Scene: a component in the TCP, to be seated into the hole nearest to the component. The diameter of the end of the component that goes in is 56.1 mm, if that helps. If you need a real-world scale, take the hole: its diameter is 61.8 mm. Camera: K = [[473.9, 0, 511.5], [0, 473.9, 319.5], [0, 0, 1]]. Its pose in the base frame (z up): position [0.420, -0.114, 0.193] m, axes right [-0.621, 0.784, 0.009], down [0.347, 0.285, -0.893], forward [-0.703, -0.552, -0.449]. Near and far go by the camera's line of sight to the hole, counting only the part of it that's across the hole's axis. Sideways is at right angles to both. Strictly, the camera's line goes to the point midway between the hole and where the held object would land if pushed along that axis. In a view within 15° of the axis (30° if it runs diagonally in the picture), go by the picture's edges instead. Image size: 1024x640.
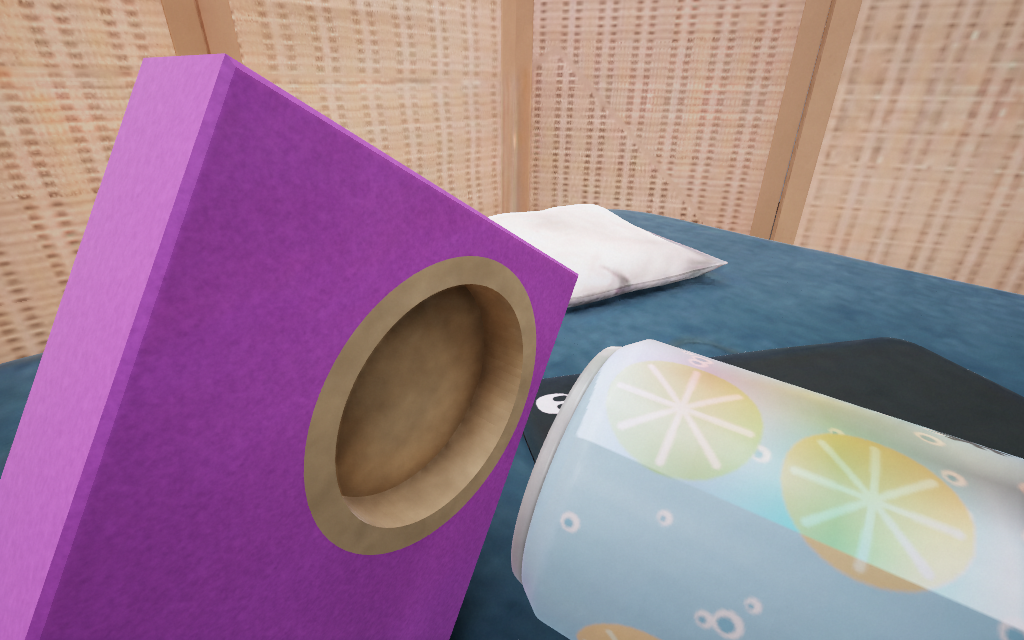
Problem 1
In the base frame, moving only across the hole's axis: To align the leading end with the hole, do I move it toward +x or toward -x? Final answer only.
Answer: +x
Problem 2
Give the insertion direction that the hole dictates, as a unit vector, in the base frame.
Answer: [0.00, -1.00, 0.00]
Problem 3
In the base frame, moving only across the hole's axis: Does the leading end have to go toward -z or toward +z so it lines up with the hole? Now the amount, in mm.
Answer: -z, 3 mm
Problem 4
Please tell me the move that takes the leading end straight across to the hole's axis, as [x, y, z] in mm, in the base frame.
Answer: [1.3, 0.0, -2.9]
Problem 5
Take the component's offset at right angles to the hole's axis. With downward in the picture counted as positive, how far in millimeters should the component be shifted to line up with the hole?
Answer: +3 mm
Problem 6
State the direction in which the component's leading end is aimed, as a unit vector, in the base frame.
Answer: [0.13, -0.99, 0.08]
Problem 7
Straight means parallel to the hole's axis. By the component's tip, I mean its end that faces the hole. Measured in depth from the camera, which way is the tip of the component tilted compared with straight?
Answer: Toward the camera
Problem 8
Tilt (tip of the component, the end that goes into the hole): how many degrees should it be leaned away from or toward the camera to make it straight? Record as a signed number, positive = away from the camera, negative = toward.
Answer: 8.4°
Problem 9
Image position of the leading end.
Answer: (571, 457)
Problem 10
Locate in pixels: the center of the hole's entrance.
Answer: (447, 406)
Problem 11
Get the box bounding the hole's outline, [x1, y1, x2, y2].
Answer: [335, 284, 522, 527]
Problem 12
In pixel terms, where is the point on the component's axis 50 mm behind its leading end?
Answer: (855, 593)
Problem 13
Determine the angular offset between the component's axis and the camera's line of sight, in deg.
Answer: 77.8°
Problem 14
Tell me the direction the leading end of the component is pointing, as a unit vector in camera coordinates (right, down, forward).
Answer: [-0.85, -0.31, 0.42]
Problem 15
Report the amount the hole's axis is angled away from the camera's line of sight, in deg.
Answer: 53.8°
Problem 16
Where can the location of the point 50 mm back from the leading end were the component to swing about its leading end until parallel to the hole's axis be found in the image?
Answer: (864, 611)
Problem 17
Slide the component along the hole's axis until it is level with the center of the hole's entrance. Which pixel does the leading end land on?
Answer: (450, 394)
